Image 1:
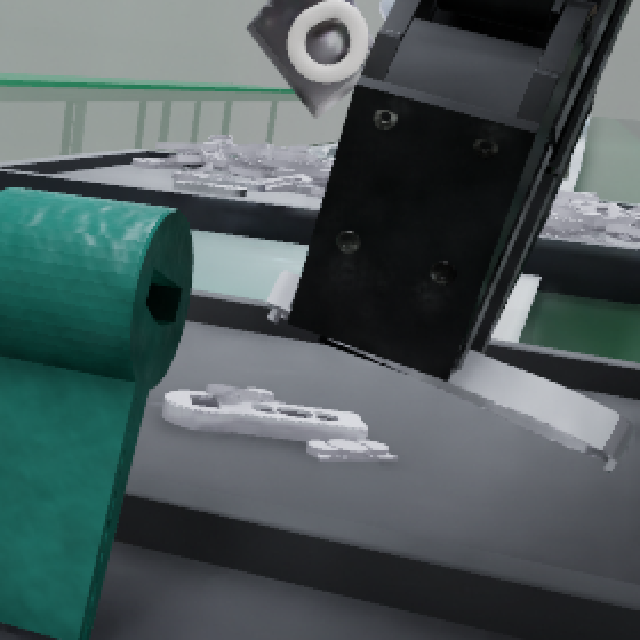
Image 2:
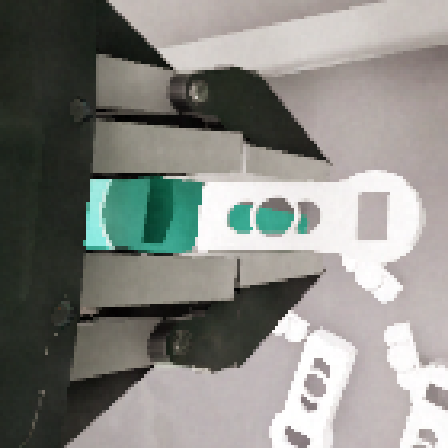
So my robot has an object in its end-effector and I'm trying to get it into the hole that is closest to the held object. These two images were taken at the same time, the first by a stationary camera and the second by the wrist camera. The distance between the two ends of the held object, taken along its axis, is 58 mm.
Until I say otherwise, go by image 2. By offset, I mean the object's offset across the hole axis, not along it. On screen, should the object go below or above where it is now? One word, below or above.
above
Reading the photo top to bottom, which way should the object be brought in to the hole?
Toward the top
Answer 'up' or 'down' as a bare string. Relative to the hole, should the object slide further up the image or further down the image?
up
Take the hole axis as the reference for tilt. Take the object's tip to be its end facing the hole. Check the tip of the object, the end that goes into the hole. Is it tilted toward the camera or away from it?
Toward the camera
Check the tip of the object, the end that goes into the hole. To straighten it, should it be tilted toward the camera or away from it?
Away from it
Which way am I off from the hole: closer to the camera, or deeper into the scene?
Closer to the camera.
